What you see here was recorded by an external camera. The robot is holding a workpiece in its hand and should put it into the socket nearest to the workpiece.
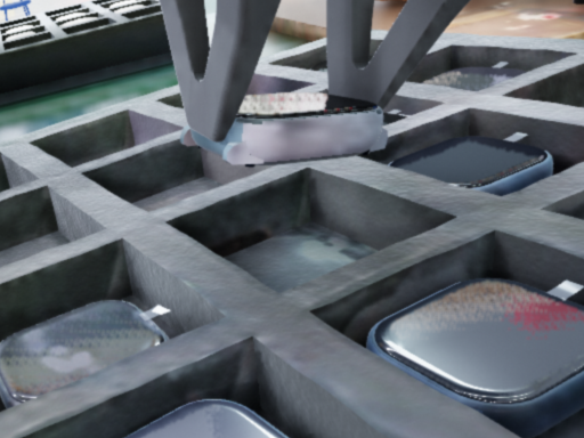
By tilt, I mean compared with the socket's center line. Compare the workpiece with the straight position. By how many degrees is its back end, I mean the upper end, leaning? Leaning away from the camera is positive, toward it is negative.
+7.9°

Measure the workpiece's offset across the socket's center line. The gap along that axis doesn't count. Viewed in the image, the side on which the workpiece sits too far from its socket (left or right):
Left

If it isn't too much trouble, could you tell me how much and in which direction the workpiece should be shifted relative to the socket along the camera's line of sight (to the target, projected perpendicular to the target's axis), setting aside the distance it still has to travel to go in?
3 mm away from the camera

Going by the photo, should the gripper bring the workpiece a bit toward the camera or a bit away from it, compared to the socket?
A bit away from the camera, 3 mm.

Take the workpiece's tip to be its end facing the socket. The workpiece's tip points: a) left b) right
a

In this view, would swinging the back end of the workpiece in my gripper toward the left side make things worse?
No
